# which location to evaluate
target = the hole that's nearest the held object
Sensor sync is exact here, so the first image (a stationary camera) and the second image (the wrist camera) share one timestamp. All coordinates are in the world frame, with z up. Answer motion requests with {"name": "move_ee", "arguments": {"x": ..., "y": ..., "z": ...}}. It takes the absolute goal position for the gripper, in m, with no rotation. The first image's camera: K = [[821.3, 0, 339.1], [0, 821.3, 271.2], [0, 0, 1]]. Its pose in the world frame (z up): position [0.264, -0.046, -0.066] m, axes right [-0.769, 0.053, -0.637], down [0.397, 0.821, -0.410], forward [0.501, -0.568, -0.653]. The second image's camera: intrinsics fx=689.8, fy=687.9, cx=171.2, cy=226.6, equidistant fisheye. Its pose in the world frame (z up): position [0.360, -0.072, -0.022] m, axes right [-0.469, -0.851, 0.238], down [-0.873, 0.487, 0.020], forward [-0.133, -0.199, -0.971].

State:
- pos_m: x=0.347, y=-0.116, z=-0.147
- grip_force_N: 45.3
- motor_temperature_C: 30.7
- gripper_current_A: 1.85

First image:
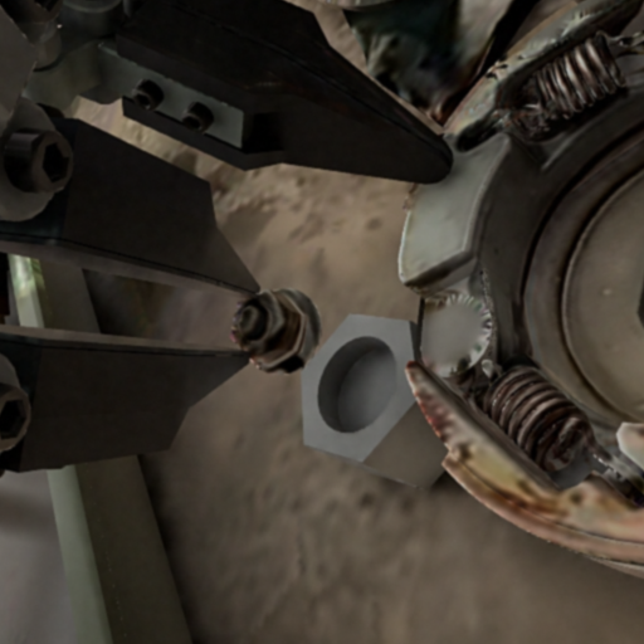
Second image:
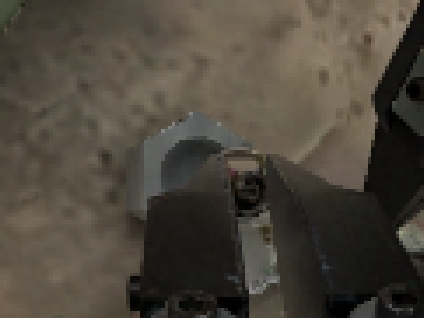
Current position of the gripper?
x=0.347, y=-0.116, z=-0.147
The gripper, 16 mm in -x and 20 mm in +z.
{"name": "move_ee", "arguments": {"x": 0.331, "y": -0.116, "z": -0.127}}
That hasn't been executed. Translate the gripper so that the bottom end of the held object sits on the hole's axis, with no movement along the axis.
{"name": "move_ee", "arguments": {"x": 0.350, "y": -0.115, "z": -0.147}}
